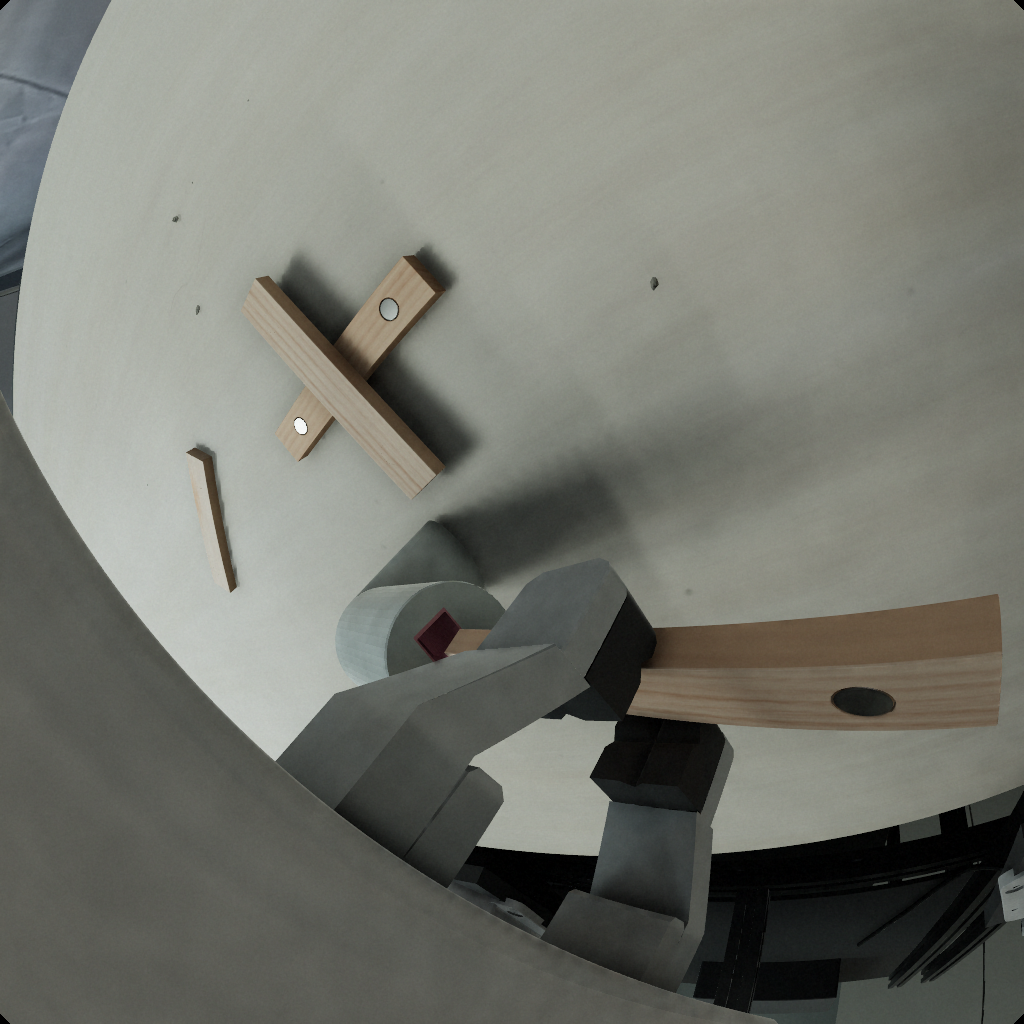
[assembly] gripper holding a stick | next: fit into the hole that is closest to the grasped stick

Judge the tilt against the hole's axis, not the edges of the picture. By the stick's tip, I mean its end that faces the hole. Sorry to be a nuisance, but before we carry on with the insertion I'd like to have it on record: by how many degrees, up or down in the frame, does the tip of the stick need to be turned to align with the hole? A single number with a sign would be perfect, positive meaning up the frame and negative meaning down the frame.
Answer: +2°
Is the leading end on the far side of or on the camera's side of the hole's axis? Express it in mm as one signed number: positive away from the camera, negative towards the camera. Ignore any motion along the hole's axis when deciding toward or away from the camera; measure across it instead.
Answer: 1.8
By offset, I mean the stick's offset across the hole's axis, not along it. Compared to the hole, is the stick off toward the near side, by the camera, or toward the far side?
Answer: Toward the far side, 1.8 mm.
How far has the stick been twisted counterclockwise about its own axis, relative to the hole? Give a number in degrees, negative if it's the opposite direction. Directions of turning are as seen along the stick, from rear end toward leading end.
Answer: 9
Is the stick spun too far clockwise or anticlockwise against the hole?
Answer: anticlockwise
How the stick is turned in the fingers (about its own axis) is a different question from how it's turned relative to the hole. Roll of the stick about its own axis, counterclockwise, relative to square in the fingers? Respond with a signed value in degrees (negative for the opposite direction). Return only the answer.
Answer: 8
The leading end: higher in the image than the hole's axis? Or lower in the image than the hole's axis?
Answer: Lower
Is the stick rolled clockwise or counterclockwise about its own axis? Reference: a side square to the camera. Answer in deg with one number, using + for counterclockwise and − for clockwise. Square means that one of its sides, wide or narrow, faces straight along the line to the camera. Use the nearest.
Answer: -29
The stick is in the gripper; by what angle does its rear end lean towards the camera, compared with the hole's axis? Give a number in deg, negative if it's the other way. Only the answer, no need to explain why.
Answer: -1
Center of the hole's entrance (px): (456, 654)
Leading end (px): (476, 661)
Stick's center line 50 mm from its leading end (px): (633, 674)
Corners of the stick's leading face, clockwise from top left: (459, 628), (507, 668), (493, 692), (443, 652)
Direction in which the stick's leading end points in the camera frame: [-0.58, 0.19, 0.79]
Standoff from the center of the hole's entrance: 7.8 mm
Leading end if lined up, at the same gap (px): (470, 657)
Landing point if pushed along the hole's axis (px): (461, 658)
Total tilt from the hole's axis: 2°
